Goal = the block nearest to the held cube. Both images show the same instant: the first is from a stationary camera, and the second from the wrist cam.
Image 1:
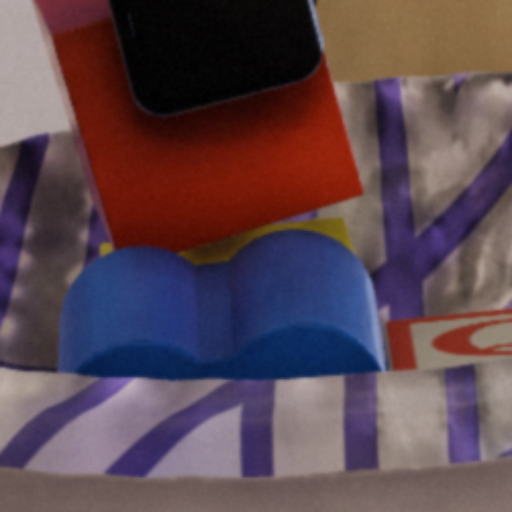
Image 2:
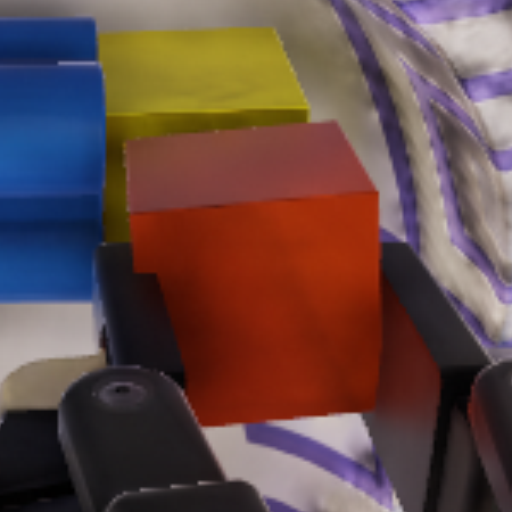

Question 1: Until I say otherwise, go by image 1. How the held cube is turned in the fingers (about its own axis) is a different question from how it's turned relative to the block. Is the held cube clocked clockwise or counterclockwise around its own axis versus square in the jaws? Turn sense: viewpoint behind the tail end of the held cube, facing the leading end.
counterclockwise
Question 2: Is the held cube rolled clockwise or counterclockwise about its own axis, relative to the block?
counterclockwise
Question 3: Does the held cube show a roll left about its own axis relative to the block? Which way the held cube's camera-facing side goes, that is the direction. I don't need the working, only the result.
no
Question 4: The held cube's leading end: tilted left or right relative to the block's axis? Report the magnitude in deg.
10° right
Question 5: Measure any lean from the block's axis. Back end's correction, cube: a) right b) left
a
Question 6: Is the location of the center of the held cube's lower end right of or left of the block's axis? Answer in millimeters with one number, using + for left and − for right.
-0.5
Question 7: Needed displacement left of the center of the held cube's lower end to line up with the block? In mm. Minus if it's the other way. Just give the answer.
0.5
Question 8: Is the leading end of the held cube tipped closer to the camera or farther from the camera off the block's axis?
farther
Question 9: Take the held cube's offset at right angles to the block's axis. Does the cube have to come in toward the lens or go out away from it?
in
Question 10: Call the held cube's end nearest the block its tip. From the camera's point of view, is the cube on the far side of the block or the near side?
The far side
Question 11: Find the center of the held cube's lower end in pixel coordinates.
(226, 198)
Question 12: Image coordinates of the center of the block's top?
(228, 259)
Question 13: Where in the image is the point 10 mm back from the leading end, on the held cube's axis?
(202, 118)
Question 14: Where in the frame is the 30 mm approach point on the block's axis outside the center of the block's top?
(201, 5)
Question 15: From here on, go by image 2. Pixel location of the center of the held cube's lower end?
(238, 228)
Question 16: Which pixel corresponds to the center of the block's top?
(204, 203)
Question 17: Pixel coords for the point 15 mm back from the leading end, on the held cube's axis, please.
(249, 271)
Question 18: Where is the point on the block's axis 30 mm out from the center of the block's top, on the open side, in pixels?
(234, 327)
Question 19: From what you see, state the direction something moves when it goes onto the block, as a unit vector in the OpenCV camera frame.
[-0.04, -0.53, 0.85]
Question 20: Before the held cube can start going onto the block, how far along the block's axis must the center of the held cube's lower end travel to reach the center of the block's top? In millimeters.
6.2 mm
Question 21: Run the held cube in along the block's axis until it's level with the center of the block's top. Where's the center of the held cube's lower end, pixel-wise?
(232, 206)
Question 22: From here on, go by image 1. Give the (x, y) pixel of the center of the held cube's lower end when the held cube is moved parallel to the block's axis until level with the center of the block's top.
(231, 250)
